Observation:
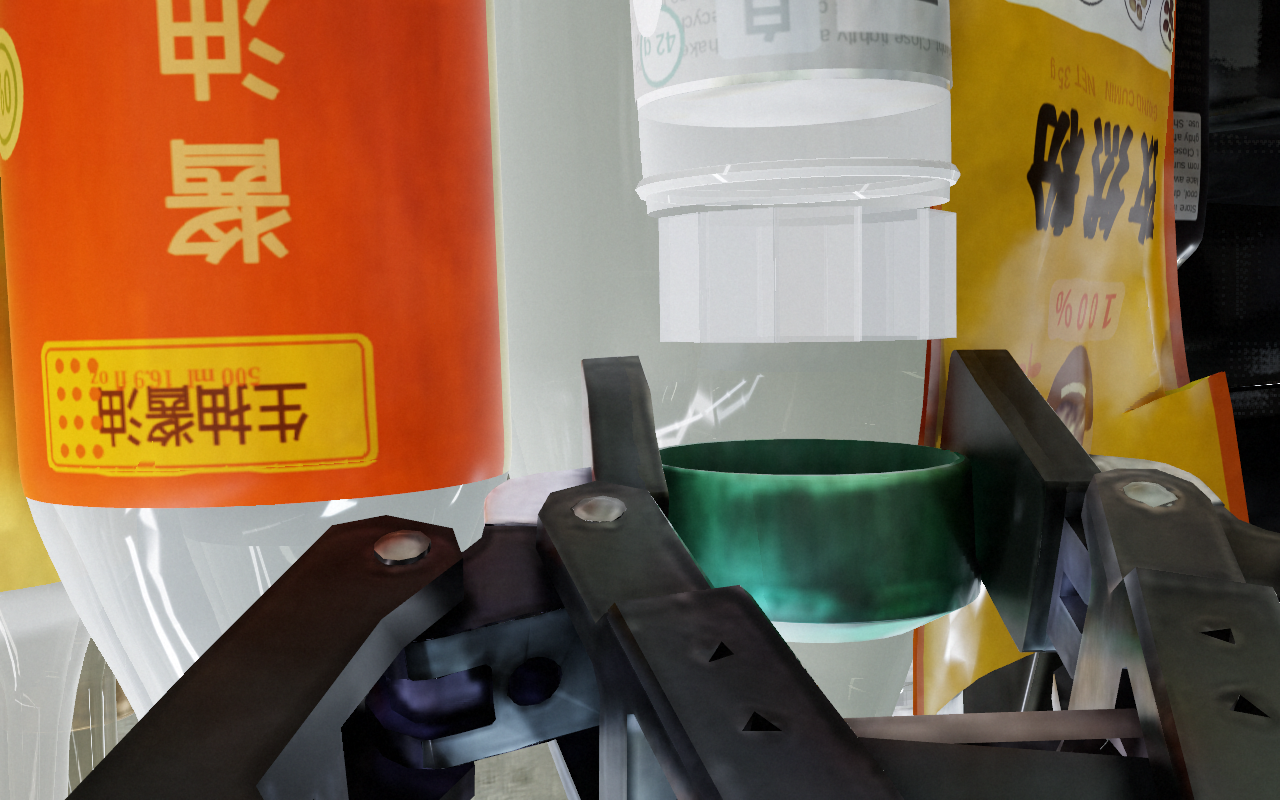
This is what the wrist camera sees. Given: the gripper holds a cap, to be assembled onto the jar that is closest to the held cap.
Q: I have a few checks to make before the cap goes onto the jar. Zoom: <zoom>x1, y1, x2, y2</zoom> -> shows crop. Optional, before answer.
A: <zoom>600, 250, 1090, 740</zoom>
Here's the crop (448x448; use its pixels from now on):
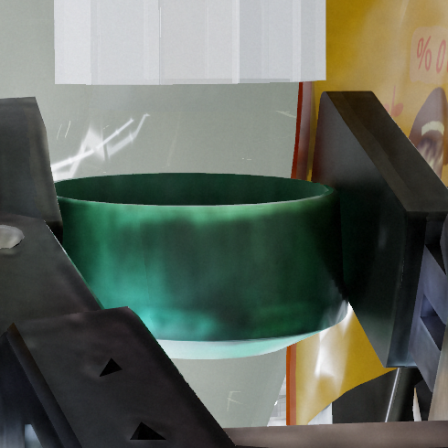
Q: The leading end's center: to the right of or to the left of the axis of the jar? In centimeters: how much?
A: 0.0 cm
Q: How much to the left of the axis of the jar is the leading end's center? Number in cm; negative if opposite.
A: 0.0
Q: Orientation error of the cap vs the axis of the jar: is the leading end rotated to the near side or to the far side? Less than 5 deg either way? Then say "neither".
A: neither
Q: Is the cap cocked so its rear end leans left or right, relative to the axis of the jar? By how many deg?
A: 1 deg left
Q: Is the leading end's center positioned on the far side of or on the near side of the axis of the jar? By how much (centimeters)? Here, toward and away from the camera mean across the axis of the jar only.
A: Unclear from this view: somewhere between 1.3 cm to the near side and 1.1 cm to the far side. I'd look again from closer, or from another side.
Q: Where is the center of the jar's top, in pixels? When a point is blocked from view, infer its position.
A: (185, 82)
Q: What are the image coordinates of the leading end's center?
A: (183, 187)
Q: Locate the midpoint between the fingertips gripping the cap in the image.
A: (173, 151)
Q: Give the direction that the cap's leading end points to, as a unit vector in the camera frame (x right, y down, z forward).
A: [-0.01, -1.00, -0.07]
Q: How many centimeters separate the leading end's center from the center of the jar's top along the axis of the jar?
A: 1.4 cm
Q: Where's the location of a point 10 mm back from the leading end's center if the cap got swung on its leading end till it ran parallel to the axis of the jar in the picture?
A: (185, 261)
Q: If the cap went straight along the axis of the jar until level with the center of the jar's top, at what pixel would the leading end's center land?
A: (182, 82)
